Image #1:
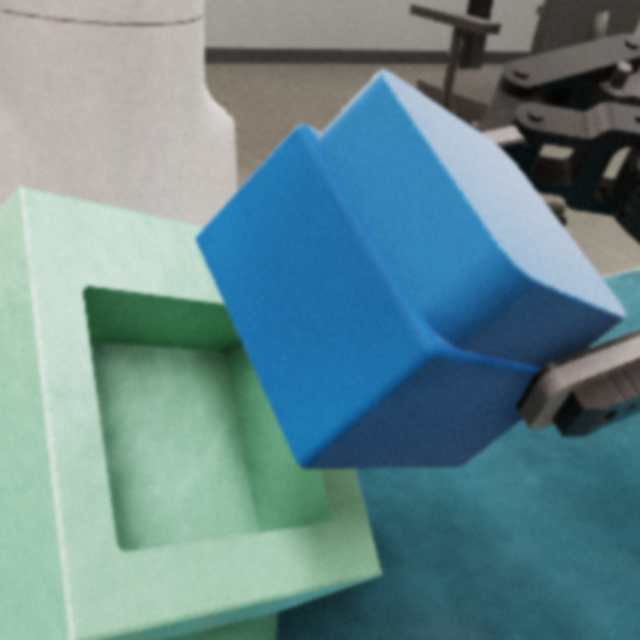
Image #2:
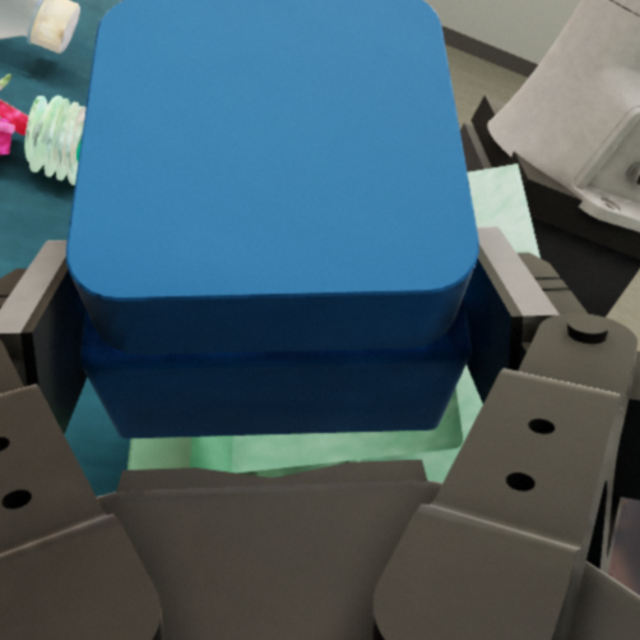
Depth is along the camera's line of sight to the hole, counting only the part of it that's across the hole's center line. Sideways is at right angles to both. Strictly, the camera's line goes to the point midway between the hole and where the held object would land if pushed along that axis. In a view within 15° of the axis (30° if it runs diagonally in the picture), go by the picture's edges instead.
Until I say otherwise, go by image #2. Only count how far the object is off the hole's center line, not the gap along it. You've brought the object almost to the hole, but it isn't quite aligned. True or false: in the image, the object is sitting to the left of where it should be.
True

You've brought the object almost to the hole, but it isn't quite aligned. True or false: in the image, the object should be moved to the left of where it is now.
False

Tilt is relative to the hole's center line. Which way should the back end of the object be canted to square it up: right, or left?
It should be canted left.

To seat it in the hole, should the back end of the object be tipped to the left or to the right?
left

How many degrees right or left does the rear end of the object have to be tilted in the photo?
11° left.

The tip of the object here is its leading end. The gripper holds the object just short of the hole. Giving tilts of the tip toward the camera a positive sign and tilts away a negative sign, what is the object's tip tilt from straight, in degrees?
-11°

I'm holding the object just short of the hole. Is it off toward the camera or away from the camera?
It's off toward the camera.

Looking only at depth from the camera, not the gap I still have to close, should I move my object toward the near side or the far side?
Toward the far side.
